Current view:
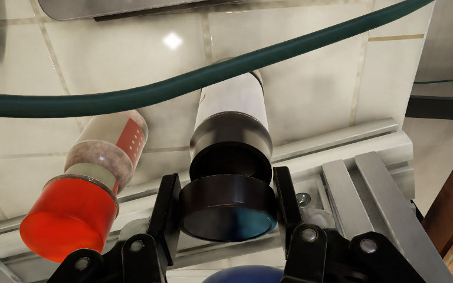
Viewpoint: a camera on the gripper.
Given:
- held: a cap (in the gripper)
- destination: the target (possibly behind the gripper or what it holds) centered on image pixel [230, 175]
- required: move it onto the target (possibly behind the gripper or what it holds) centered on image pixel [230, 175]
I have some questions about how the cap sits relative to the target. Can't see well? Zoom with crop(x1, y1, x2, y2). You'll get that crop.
crop(150, 120, 300, 270)
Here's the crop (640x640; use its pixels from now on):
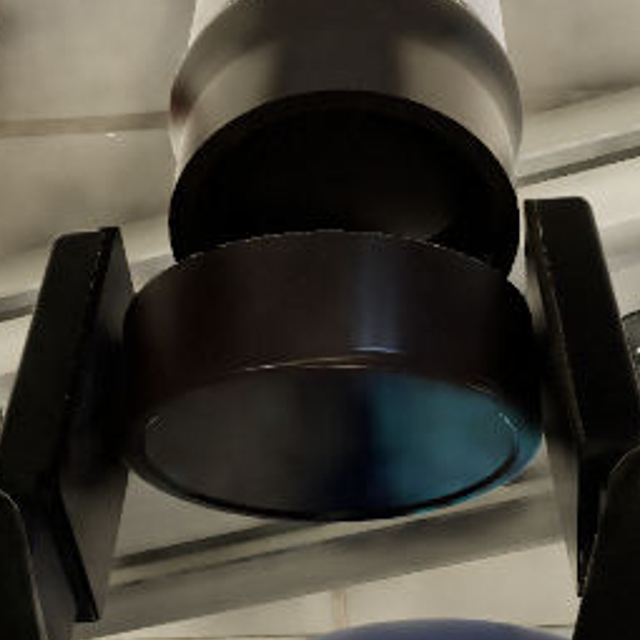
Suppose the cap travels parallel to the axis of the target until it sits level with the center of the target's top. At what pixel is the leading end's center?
(328, 275)
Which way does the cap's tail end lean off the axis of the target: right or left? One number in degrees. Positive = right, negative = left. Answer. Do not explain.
+1
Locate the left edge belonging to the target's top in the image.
(166, 233)
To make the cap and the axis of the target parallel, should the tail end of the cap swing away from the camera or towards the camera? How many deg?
Towards, 20°
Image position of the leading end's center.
(327, 332)
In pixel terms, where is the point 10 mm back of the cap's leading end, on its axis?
(328, 418)
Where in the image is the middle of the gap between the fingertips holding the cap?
(327, 261)
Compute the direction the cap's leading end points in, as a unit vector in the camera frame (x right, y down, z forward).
[-0.01, -0.81, 0.59]
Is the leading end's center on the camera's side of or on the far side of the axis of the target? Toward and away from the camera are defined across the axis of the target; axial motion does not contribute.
Far side
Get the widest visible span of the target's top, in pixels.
354 px
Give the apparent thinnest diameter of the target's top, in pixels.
271 px
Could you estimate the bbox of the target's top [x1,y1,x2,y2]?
[167, 91, 521, 362]
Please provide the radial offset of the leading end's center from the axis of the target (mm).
6.2 mm
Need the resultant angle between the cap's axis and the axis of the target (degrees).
20°
